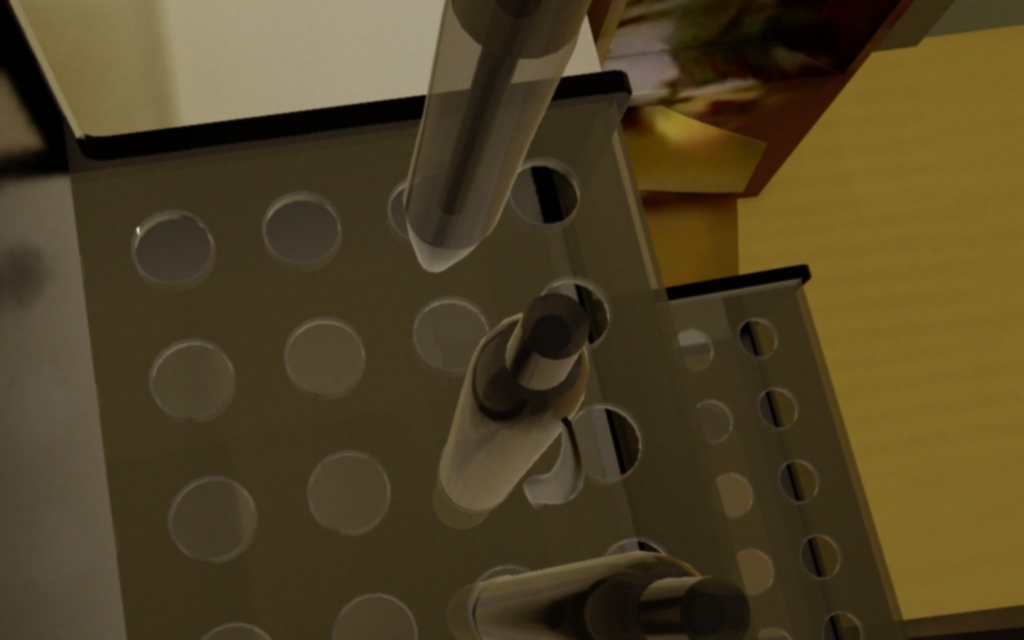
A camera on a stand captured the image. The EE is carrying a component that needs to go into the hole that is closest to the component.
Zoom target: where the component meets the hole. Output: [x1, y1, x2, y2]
[260, 130, 590, 460]
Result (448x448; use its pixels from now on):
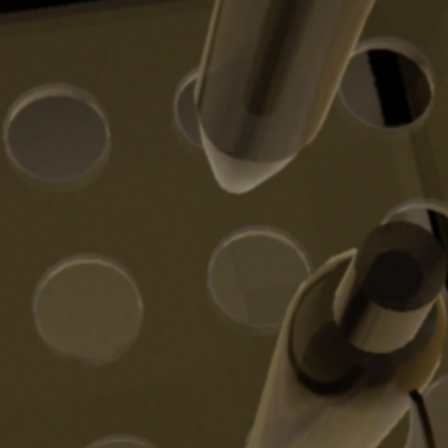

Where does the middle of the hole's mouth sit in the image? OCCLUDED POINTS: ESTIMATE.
(261, 276)

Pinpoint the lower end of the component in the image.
(235, 177)

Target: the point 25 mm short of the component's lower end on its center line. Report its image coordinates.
(275, 54)

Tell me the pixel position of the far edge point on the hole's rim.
(270, 230)

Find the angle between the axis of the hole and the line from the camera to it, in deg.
17 deg

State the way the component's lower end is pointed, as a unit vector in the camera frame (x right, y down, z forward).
[-0.18, 0.32, 0.93]

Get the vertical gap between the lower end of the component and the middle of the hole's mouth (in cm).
3.4 cm

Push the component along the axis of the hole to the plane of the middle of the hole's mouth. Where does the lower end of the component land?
(217, 286)

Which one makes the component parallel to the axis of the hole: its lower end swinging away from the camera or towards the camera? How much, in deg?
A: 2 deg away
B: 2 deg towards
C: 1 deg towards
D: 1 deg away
A

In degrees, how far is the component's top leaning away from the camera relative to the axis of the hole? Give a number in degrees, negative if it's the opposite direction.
+2

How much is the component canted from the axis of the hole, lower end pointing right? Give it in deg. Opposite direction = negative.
-3

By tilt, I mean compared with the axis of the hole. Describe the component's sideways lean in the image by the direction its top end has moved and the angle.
Right, 3°

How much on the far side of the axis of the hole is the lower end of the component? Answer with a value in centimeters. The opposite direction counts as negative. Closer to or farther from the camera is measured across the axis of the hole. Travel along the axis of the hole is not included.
-0.2

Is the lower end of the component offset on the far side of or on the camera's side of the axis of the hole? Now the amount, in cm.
camera's side, 0.2 cm

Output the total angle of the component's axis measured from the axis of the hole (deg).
4 deg

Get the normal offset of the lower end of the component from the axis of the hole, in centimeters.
0.5 cm
